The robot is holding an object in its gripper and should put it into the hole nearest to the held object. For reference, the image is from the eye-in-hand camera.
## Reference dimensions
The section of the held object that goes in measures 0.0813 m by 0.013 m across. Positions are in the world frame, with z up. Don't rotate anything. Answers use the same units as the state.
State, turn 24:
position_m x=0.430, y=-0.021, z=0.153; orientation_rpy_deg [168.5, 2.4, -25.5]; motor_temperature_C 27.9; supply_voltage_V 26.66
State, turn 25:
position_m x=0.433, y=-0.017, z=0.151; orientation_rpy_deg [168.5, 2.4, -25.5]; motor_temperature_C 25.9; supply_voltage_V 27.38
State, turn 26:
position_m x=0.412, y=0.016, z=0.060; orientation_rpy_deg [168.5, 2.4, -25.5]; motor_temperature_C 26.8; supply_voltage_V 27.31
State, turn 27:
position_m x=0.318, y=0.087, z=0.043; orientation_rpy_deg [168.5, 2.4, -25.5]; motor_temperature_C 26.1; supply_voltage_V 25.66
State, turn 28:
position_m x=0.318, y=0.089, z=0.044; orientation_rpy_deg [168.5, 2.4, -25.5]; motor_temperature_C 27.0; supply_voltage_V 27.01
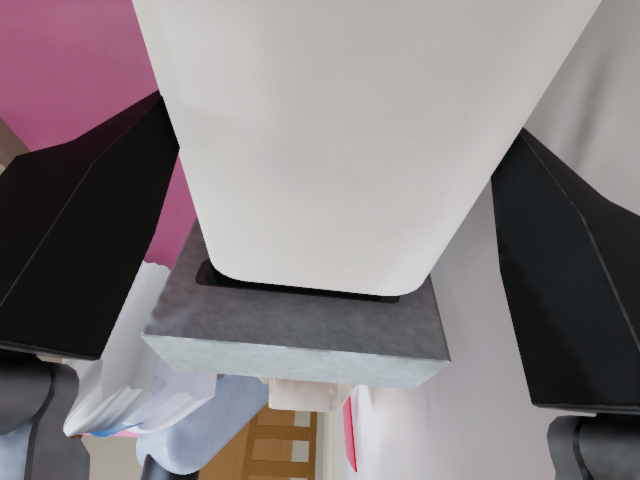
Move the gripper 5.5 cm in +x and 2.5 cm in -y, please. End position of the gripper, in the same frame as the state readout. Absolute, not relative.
x=0.373, y=0.064, z=0.044
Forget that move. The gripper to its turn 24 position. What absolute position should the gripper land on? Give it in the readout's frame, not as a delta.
x=0.430, y=-0.021, z=0.153
